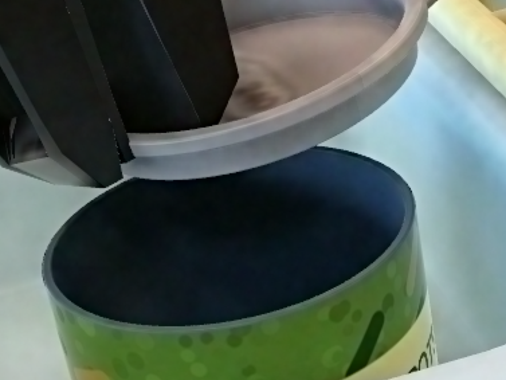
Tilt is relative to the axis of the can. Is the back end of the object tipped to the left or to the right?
left
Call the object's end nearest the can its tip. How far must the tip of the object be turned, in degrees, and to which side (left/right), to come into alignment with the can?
7 degrees, left
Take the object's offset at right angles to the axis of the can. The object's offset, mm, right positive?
9.3 mm
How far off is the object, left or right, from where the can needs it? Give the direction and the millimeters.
9.3 mm right
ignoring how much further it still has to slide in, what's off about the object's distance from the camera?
it's too far
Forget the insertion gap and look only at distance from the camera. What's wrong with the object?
Too far from the camera.
